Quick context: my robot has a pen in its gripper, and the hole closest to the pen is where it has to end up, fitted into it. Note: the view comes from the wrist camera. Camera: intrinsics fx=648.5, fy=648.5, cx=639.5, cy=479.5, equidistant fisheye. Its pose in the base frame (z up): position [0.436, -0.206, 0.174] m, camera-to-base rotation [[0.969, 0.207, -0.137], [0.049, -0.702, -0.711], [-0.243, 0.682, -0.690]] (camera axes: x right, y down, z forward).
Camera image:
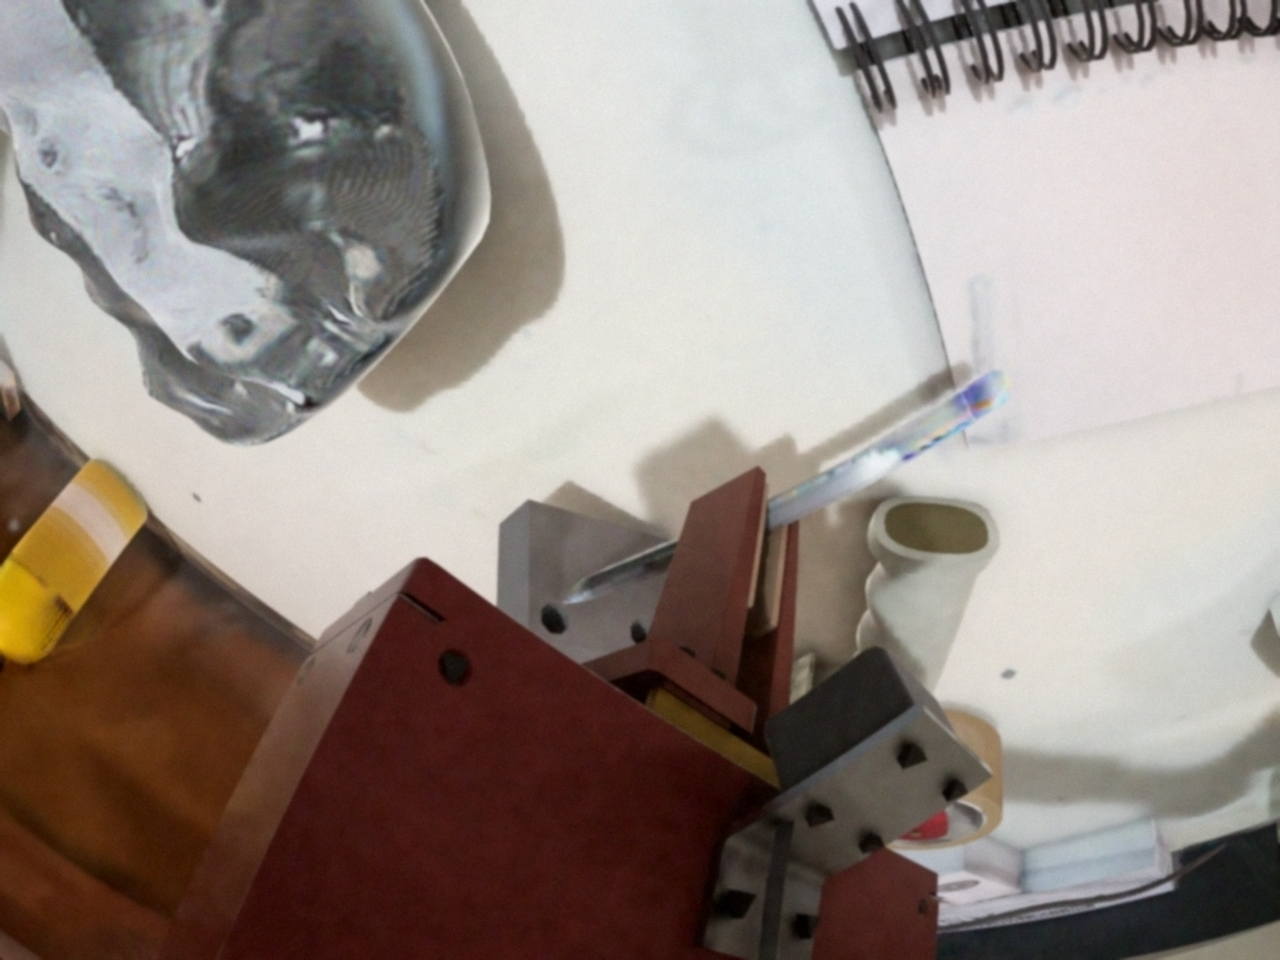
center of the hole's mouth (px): (555, 618)
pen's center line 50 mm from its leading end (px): (667, 552)
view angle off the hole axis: 36°
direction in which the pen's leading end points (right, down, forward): [-0.68, 0.40, 0.61]
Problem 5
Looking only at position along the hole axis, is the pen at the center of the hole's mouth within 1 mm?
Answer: no
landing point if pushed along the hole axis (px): (556, 604)
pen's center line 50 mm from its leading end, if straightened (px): (656, 546)
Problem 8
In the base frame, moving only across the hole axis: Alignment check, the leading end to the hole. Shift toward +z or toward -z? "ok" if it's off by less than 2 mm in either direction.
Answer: +z
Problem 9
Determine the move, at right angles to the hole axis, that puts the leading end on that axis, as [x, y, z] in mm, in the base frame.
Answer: [1.2, -0.9, 5.0]
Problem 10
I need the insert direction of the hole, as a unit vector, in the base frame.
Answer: [-0.59, -0.80, 0.00]
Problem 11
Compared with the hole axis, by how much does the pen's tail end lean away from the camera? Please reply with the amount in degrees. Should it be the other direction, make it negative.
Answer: 3
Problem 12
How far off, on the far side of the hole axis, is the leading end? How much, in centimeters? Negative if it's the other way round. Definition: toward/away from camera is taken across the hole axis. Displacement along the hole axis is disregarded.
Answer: 0.33
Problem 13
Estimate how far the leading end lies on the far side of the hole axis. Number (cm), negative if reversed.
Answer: 0.33
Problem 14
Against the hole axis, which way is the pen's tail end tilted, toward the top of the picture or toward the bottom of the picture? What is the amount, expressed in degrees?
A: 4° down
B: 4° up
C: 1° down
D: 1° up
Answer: A
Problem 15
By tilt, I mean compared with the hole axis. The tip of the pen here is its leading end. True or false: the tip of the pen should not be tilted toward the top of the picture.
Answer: True
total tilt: 5°
